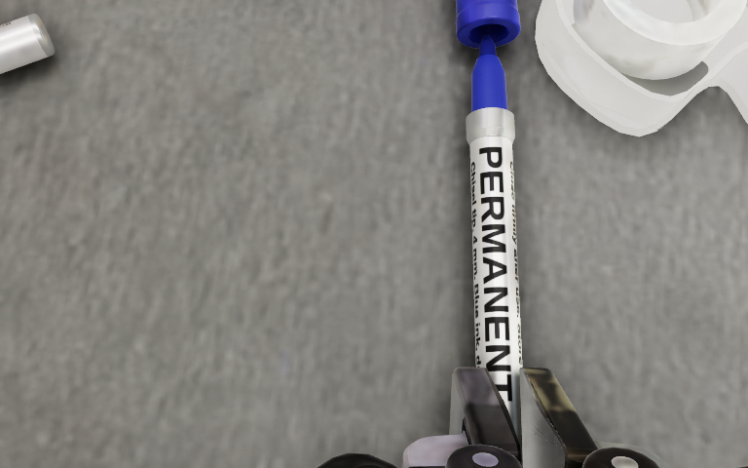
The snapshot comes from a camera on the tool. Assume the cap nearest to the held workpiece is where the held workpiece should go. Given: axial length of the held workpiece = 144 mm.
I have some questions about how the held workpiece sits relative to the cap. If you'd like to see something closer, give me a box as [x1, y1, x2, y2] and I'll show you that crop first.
[420, 0, 590, 170]
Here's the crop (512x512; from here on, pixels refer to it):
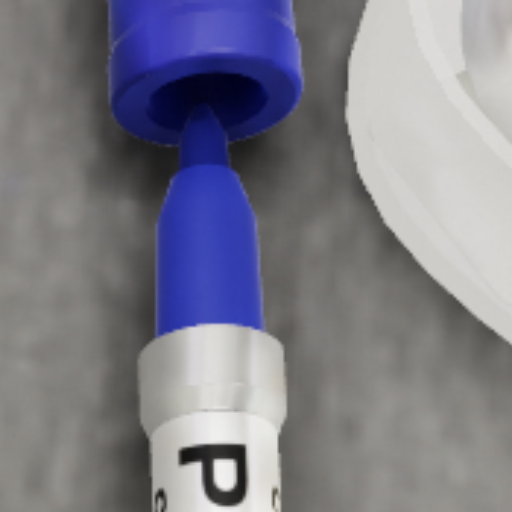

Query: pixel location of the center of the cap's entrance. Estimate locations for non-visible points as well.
[206, 103]

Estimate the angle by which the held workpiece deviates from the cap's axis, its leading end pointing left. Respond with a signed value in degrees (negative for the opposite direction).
-1.7

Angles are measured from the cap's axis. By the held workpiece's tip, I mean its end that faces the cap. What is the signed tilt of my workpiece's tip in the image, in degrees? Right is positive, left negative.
1.7°

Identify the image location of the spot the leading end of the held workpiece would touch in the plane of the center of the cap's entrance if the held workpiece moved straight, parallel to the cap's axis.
[201, 103]

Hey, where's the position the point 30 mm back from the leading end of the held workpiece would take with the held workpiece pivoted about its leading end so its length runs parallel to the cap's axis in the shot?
[226, 449]

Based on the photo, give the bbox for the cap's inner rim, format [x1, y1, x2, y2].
[148, 74, 264, 131]

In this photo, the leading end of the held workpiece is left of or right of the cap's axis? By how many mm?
0 mm

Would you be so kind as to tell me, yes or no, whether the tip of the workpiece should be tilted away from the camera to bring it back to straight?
No

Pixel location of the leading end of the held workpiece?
[201, 108]

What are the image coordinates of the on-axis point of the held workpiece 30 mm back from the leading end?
[213, 438]

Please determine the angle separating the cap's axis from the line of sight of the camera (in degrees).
61.9°
